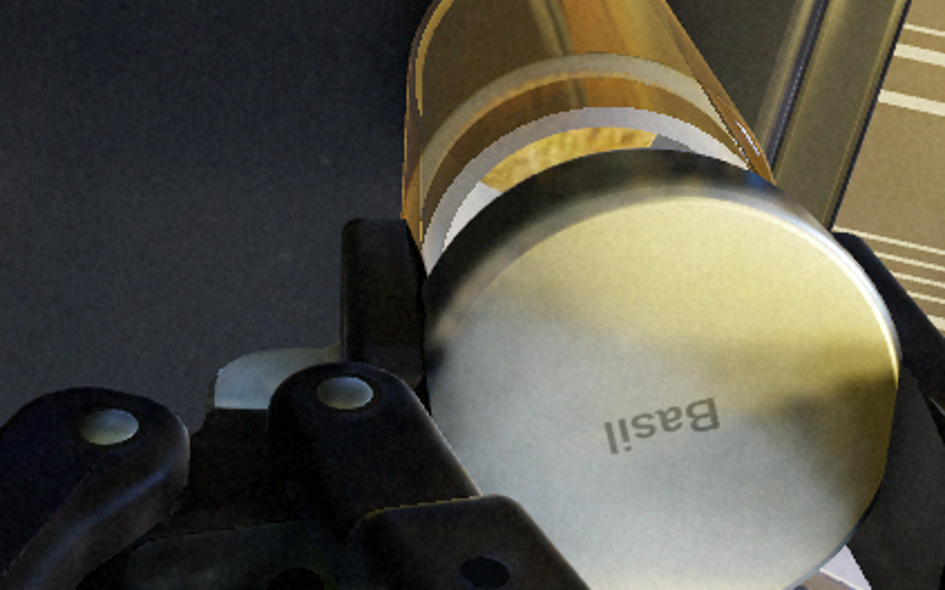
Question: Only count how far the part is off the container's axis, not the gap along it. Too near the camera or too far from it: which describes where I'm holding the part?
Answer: Too far from it.
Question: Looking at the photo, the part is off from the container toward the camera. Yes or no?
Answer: No
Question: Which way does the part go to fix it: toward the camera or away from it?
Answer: Toward the camera, 1.8 mm.
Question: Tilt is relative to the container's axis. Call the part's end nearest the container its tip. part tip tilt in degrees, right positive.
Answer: -5
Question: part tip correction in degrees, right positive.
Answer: 5
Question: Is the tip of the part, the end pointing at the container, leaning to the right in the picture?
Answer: No
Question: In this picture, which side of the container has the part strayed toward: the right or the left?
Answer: It has strayed toward the right.
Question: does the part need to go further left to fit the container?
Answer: yes
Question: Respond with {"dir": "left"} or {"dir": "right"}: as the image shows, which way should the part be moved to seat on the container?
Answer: {"dir": "left"}
